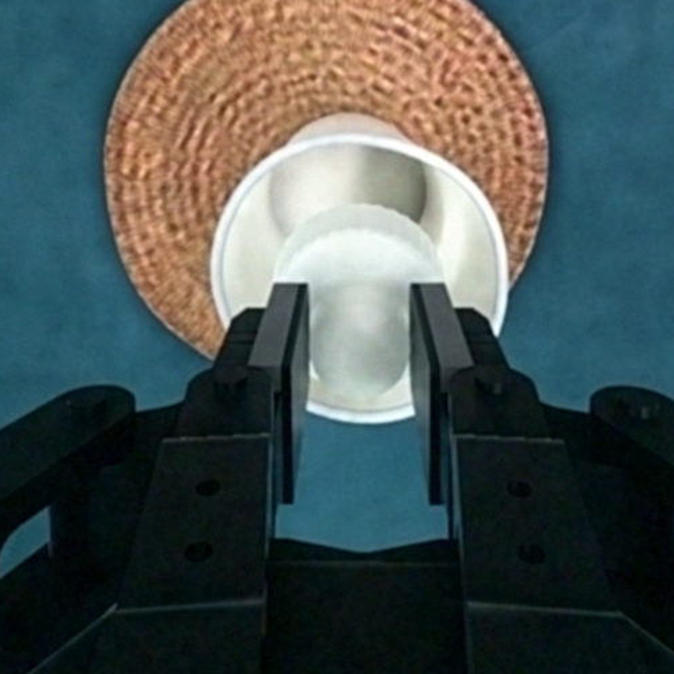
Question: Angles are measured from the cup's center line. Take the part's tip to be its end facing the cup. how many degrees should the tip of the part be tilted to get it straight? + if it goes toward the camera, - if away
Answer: -6.3°

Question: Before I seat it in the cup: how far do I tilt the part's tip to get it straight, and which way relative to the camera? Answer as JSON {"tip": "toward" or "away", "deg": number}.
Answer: {"tip": "away", "deg": 6.3}

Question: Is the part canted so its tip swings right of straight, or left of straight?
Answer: Right

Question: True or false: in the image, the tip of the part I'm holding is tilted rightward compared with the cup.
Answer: True

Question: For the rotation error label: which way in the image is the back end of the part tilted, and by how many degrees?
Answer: Left, 4.2°

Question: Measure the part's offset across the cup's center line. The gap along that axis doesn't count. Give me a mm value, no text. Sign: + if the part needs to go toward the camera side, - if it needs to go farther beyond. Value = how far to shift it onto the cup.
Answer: -4.6

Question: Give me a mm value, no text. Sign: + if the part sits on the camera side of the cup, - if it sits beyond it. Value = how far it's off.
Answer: 4.6
